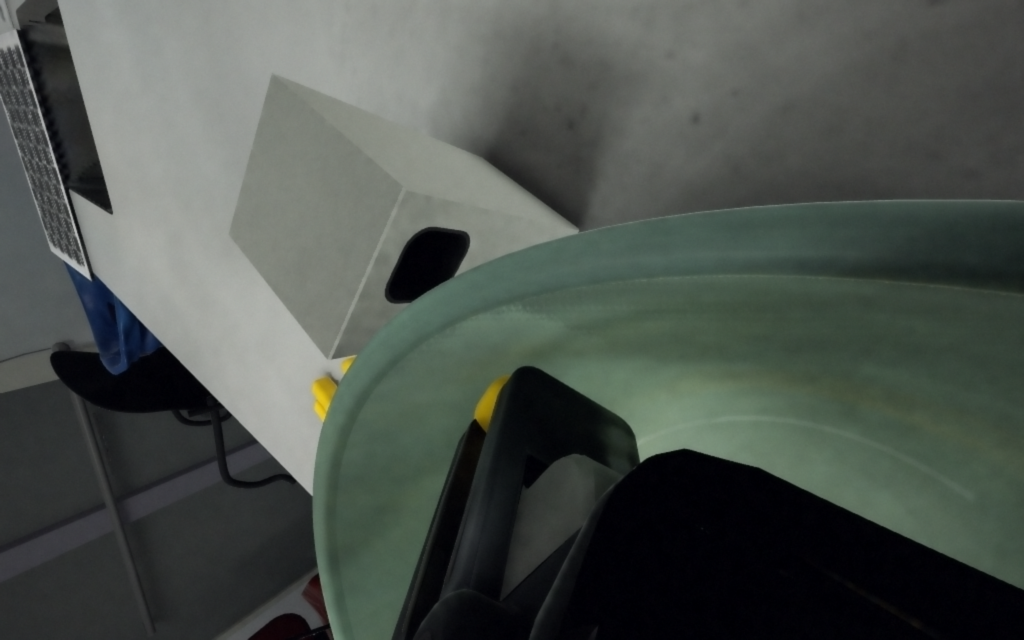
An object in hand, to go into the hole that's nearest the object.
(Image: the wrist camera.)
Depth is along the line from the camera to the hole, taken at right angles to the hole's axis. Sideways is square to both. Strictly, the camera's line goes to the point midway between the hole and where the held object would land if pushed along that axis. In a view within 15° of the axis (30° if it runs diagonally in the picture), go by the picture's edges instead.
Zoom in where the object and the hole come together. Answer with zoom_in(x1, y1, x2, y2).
zoom_in(240, 170, 560, 490)
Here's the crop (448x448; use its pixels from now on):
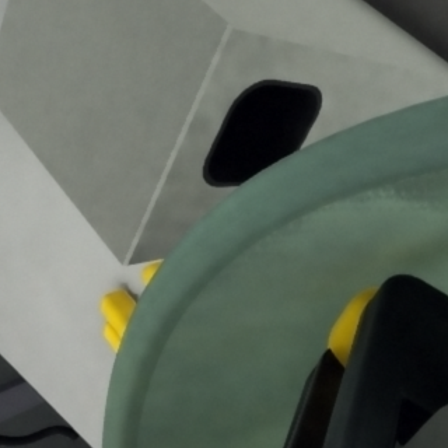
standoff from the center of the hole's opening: 29.8 mm
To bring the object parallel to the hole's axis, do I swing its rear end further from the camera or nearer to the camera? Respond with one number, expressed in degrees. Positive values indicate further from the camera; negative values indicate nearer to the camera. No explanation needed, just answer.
7.1
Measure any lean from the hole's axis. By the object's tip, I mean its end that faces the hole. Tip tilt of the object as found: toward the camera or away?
As found, the tip is tilted 7.1° away from the camera.
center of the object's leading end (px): [361, 306]
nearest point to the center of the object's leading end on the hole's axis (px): [404, 268]
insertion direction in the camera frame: [-0.69, -0.63, 0.37]
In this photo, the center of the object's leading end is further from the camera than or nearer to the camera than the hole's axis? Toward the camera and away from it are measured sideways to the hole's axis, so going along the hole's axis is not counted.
nearer
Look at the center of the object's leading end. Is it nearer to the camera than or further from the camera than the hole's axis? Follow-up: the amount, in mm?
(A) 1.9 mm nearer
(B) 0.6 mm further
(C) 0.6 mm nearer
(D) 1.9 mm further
A
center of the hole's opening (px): [265, 136]
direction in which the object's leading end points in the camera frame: [-0.60, -0.63, 0.49]
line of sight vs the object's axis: 66.8°
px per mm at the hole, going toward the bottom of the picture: 6.7
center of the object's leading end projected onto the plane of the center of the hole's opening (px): [224, 166]
